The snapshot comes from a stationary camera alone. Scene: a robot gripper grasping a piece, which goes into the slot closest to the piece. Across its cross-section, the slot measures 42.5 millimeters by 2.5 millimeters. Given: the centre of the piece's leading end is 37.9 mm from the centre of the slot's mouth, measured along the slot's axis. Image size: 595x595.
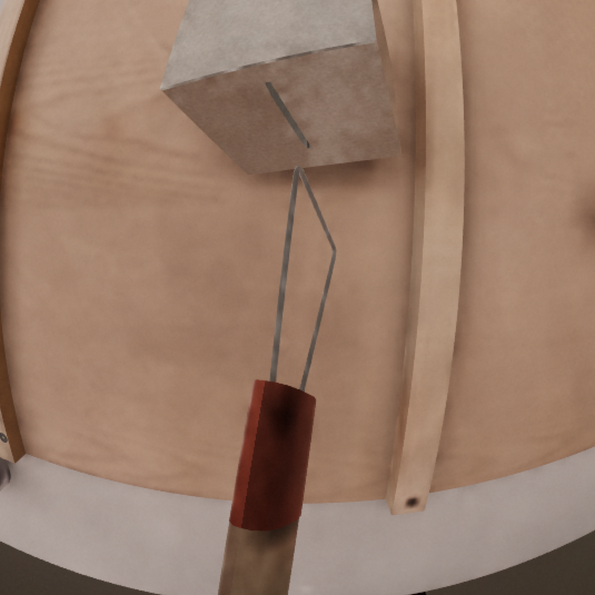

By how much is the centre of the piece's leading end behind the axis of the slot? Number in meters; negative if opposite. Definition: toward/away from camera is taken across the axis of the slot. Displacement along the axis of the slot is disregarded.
-0.012

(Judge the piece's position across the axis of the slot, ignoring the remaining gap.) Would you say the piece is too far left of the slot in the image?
No

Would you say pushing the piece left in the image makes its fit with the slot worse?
No

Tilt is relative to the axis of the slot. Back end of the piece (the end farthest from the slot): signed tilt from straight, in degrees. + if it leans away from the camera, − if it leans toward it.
-14°

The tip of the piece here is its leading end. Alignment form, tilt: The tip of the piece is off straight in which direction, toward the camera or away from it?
The tip is off straight by 14° away from the camera.

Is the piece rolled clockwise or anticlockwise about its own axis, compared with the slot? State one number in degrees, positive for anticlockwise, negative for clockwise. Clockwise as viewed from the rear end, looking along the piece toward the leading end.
-1

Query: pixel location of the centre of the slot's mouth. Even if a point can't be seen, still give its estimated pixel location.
[290, 119]

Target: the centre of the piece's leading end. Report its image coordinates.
[319, 211]

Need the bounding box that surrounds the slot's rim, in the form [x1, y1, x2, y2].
[267, 81, 309, 148]

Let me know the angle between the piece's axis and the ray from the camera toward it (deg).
56°

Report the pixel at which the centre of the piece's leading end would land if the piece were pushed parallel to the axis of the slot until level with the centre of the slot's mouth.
[320, 99]

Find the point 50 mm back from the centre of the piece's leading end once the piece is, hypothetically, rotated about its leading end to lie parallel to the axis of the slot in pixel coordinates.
[318, 399]

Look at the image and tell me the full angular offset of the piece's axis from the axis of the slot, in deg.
16°
